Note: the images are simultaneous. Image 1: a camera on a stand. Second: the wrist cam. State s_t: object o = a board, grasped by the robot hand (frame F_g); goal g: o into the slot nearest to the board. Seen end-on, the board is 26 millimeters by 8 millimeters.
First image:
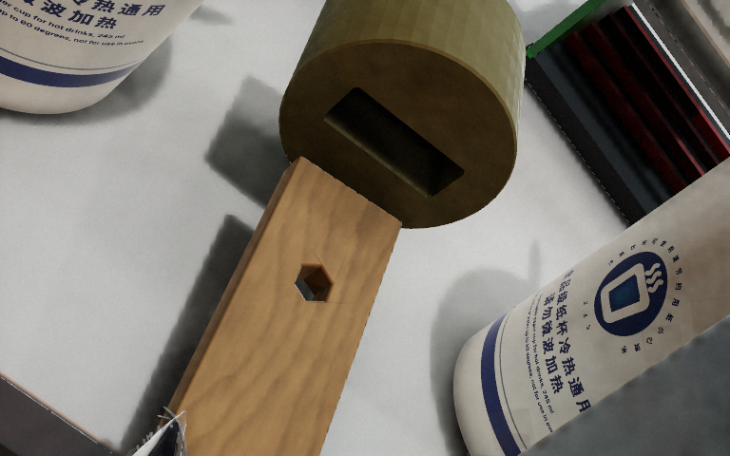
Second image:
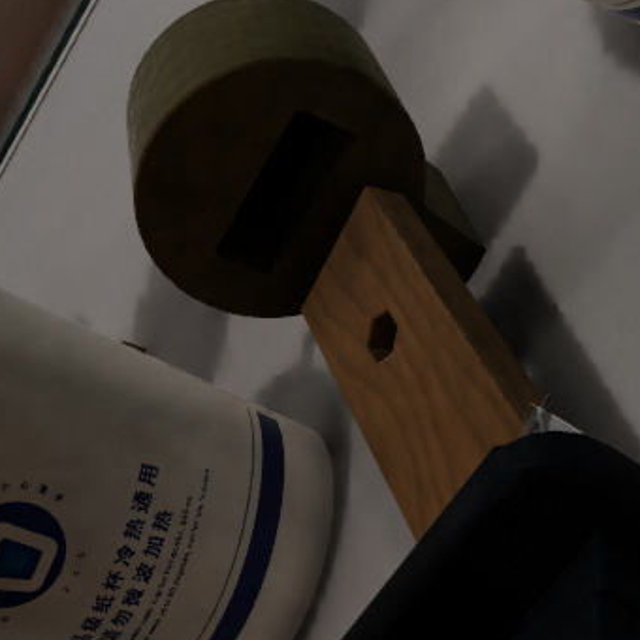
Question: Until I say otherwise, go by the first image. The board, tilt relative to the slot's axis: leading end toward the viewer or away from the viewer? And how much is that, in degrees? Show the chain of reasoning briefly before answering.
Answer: If it were straight, the board would be seen about 45° from end-on
It's seen about 54° from end-on
Its back end leans 54 - 45 = 9° away from the viewer, so its leading end points toward the viewer
Final answer: 9° toward

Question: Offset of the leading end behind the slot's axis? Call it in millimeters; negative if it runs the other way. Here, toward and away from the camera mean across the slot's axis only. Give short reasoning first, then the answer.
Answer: The first image: leading end at (344, 196), slot at (394, 145)
The second image: leading end at (351, 253), slot at (285, 195)
Let g be the gap along the axis, d the offset away from the first image's camera, and s the offset to the right in the first image
s ≈ -7.1 mm
In the first image it looks 12.8 mm out along the axis: 0.65 g + 0.76 d + 0.03 s = 12.8
In the second image it looks 7.4 mm across the axis (right is positive): 0.95 d + 0.3 s = 7.4
Solving: g = 8.3 mm, d = 10.0 mm
Final answer: 10.0

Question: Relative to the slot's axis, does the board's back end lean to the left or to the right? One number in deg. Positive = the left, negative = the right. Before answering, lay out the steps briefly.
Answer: Leading end at (344, 196)
50 mm back along its center line: (252, 412)
If it were straight, that would be at (280, 402)
The difference has a component of 25.3 px to the left
At about 5.96 px/mm, that's 25.3 / 5.96 = 4.2 mm
Its back end leans asin(4.2 / 50) = 5° that way, so its leading end points to the right
Final answer: 5

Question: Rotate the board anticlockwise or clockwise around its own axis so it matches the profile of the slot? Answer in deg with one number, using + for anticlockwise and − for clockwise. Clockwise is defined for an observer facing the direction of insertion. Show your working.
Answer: Across its leading end, its midline runs from (292, 162) to (393, 228)
Matched to the slot, that would run from (294, 160) to (391, 230)
So it's rolled about 4° anticlockwise
Final answer: -4

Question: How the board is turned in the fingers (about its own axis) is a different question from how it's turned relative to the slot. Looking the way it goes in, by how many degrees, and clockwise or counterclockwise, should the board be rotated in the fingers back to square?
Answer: It should be rotated 6° clockwise back to square.

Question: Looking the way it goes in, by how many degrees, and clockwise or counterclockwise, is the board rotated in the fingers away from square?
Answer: It's rotated 6° counterclockwise away from square.

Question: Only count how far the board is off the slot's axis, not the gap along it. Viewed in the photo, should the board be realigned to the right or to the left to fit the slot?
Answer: Right

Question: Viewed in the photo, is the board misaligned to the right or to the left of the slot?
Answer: Left
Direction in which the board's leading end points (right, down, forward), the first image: [0.30, -0.77, 0.57]
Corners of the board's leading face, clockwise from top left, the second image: (364, 183), (405, 194), (338, 318), (298, 310)
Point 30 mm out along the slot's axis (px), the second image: (315, 288)
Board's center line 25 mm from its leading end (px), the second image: (405, 345)
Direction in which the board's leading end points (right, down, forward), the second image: [-0.38, -0.51, 0.77]
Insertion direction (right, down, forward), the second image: [-0.26, -0.44, 0.86]
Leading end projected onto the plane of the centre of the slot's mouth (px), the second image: (341, 229)
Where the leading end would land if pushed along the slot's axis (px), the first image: (352, 170)
